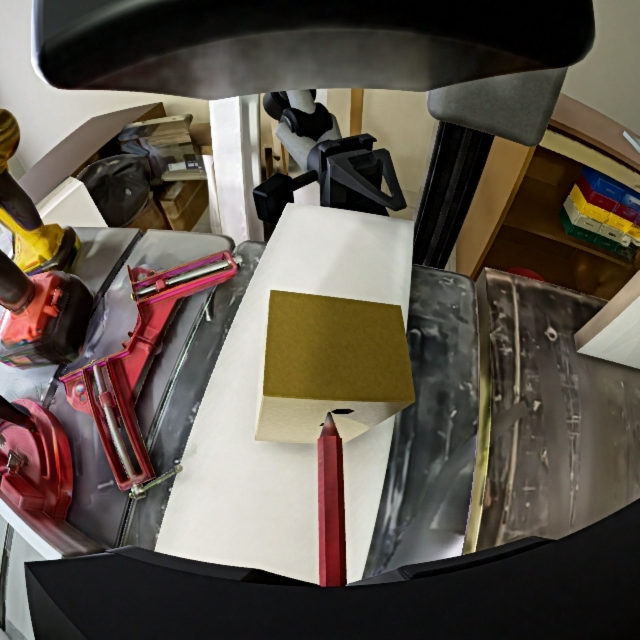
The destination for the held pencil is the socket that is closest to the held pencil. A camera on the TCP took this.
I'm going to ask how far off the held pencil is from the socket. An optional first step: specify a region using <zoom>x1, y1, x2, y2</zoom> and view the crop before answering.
<zoom>280, 380, 400, 500</zoom>
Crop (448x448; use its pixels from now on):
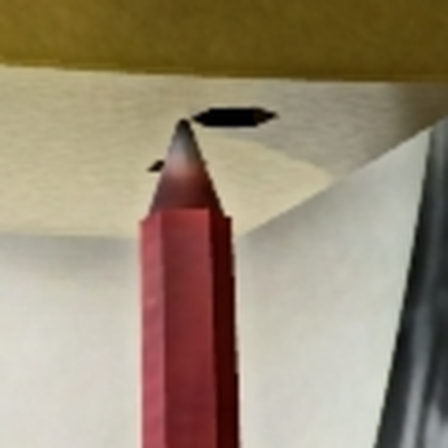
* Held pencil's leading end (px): [183, 117]
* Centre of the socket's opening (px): [233, 117]
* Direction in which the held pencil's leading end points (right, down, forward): [-0.01, -0.81, 0.59]
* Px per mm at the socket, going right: 10.1
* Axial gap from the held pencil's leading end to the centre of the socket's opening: 1 mm
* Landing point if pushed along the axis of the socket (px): [182, 102]
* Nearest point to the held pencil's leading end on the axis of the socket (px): [234, 131]
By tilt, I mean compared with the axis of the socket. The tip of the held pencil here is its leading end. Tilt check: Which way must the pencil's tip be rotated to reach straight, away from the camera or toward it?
The tip must be rotated 4.9° toward the camera.
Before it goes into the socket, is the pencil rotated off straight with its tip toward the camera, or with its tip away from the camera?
It's rotated with its tip away from the camera.
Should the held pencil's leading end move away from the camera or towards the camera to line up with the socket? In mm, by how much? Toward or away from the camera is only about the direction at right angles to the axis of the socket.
6 mm away
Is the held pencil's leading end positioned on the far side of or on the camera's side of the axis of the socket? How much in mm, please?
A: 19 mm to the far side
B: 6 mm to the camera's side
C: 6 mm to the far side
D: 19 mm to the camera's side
B
